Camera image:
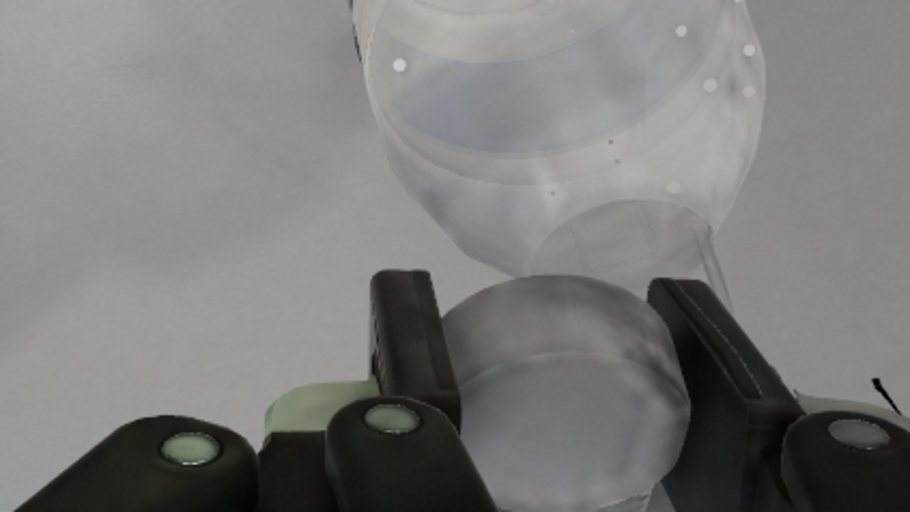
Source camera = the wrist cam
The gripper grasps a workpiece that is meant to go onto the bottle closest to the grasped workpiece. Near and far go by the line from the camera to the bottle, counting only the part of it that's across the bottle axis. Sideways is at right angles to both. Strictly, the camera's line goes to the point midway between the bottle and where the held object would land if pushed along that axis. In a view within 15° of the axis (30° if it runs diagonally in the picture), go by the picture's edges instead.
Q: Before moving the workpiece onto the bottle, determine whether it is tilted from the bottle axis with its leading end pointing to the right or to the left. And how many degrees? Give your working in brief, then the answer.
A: Leading end at (543, 357)
10 mm back along its center line: (556, 425)
If it were straight, that would be at (561, 426)
The difference has a component of 4.5 px to the left
At about 8.96 px/mm, that's 4.5 / 8.96 = 0.5 mm
Its back end leans asin(0.5 / 10) = 3° that way, so its leading end points to the right
Answer: right, 3°
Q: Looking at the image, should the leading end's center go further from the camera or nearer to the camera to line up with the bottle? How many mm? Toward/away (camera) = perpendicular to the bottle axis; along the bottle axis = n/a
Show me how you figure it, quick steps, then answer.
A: Leading end at (543, 357), bottle at (640, 315)
Gap along the axis ≈ 12.3 mm
Pushed straight on, it lands at (524, 281)
Its miss has a component of 61.6 px nearer to the camera
Scale that way ≈ 5.19 px/mm
Offset = 61.6 / 5.19 = 11.9 mm
Answer: further, 11.9 mm
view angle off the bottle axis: 51°
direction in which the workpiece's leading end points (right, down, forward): [0.04, -0.61, 0.79]
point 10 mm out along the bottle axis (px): (661, 377)
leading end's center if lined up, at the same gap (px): (666, 391)
